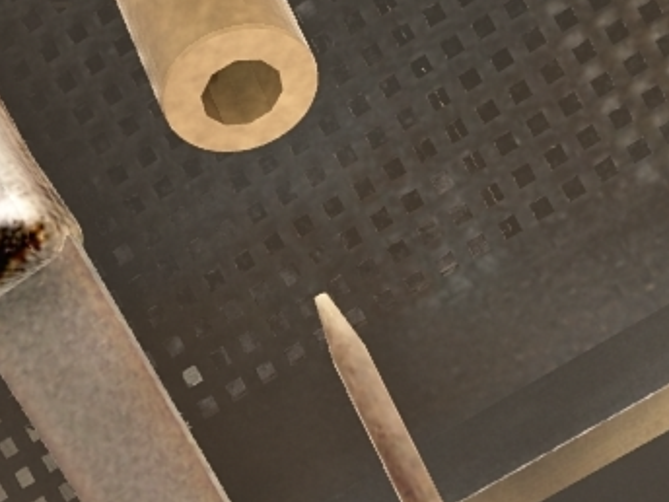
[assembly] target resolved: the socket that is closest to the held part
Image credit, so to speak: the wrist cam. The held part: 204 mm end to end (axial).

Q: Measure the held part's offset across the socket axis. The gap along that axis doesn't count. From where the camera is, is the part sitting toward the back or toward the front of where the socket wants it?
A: back
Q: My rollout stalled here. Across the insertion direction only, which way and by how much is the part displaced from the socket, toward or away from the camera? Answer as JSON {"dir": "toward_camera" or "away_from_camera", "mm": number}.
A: {"dir": "away_from_camera", "mm": 8}
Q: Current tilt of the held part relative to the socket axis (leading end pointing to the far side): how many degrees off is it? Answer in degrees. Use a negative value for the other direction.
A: -9
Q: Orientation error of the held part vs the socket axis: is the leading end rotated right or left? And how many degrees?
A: Left, 2°
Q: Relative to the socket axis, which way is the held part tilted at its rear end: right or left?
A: Right
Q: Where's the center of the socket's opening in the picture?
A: [242, 93]
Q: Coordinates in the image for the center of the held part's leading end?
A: [320, 297]
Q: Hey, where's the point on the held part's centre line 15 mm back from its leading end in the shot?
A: [374, 406]
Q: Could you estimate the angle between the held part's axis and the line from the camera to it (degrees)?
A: 64°
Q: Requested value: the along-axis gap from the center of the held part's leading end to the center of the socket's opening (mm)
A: 26 mm
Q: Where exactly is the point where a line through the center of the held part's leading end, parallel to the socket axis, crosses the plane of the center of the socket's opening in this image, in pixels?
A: [250, 139]
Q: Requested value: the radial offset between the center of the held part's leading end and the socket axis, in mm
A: 8 mm
